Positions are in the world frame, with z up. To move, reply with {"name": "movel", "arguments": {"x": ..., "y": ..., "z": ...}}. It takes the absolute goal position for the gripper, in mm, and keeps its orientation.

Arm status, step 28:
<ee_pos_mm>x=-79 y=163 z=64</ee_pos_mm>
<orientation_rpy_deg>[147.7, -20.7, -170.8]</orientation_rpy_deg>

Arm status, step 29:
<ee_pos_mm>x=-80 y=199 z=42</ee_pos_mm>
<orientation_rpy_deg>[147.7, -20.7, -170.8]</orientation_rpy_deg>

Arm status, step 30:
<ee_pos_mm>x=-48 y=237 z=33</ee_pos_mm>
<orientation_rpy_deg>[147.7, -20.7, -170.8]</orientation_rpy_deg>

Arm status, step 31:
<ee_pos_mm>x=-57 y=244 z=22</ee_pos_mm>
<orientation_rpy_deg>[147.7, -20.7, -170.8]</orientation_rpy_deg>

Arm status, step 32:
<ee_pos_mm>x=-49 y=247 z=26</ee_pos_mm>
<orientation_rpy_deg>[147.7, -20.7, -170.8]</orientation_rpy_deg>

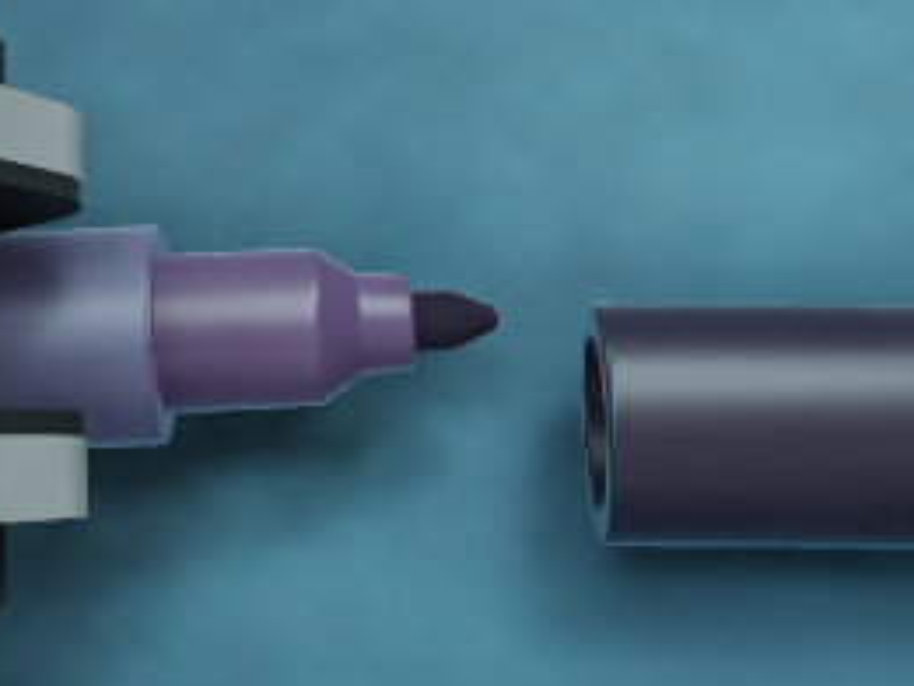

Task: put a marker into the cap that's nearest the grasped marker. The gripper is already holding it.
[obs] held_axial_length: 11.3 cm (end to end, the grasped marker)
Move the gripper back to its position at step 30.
{"name": "movel", "arguments": {"x": -48, "y": 237, "z": 33}}
